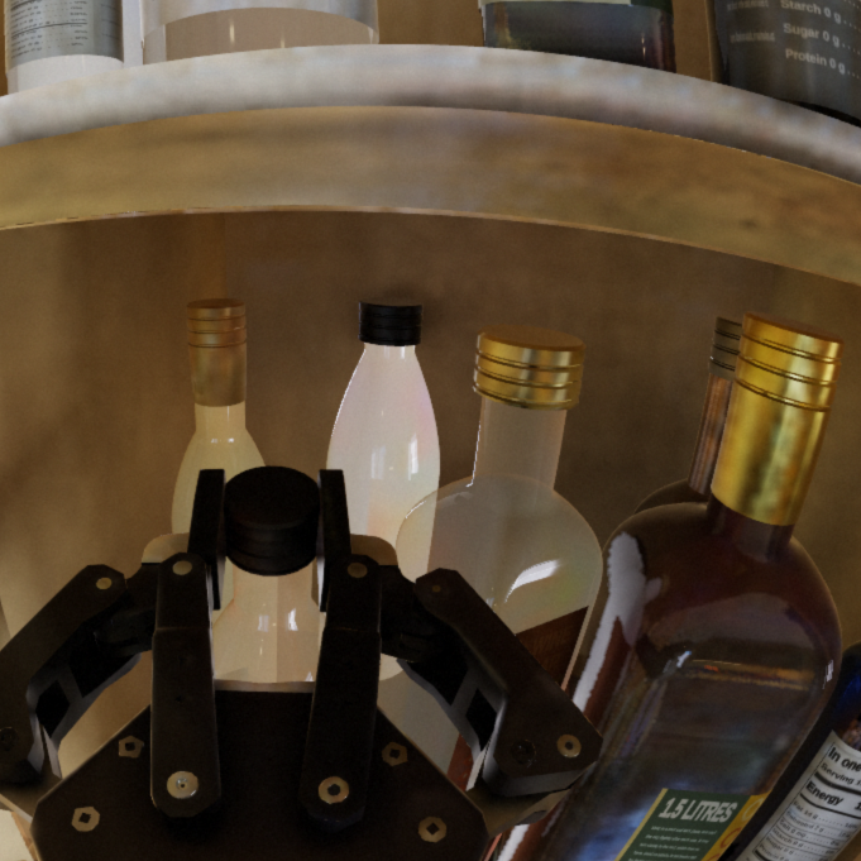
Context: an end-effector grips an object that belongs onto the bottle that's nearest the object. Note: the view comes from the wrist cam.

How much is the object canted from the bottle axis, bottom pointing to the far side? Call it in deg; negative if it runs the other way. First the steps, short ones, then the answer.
If it were straight, the object would be seen about 60° from end-on
It's seen about 48° from end-on
Its tail end leans 60 - 48 = 12° to the near side, so its bottom points to the far side
Answer: 12
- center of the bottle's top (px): (272, 555)
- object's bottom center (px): (271, 542)
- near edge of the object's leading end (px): (271, 577)
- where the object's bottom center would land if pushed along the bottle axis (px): (271, 556)
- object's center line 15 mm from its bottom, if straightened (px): (271, 498)
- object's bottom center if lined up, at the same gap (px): (272, 541)
